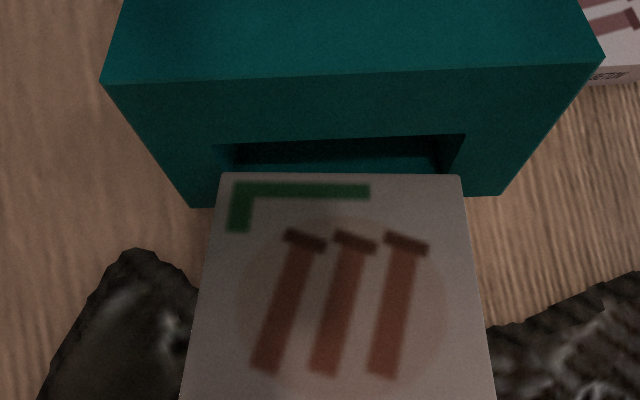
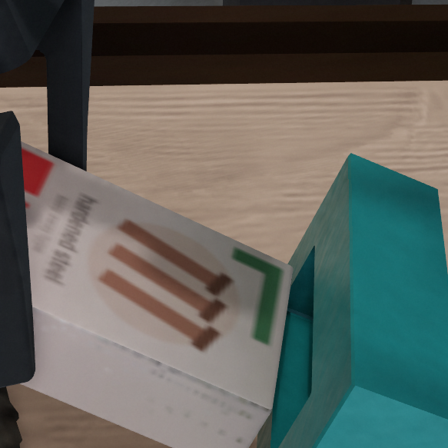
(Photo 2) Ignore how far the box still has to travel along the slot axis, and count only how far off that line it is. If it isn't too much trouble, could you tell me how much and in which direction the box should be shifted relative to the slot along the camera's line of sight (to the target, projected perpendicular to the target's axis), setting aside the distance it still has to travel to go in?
5.3 mm toward the camera
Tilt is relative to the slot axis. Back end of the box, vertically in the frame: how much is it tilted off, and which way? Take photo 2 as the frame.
2.8°, up
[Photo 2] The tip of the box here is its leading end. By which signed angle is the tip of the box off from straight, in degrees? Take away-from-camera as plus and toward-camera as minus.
-2.1°
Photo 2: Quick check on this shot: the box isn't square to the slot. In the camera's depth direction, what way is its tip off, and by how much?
Toward the camera, 2.1°
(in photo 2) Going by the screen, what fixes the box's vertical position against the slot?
Bring it higher
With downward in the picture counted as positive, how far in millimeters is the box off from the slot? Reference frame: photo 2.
+7.2 mm
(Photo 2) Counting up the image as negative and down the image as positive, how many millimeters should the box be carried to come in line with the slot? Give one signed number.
-7.2 mm
